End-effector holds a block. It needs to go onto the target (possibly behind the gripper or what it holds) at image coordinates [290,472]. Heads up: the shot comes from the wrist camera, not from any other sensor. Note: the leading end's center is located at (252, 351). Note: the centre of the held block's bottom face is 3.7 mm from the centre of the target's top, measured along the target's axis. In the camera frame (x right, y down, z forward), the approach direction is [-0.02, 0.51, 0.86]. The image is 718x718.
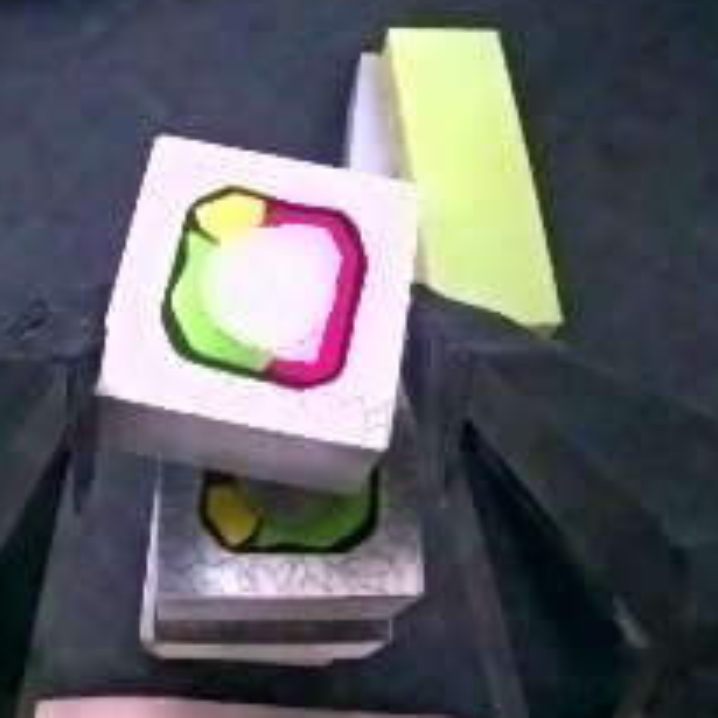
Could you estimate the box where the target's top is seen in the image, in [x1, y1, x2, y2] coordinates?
[153, 350, 427, 597]

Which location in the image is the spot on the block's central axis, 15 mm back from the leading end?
(260, 309)

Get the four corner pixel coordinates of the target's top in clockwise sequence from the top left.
(160, 350), (412, 354), (427, 596), (153, 597)

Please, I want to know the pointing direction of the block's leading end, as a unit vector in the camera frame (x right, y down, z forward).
[-0.02, 0.50, 0.87]

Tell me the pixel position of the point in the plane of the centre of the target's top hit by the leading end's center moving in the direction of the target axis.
(250, 360)

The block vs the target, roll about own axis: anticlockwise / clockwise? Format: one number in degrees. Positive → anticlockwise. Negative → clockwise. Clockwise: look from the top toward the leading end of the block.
-11.0

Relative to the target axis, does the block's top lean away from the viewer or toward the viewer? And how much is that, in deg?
0.8 deg toward

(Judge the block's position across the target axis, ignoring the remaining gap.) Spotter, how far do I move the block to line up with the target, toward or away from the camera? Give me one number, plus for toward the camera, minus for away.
+15.2 mm

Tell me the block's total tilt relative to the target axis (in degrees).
0.9
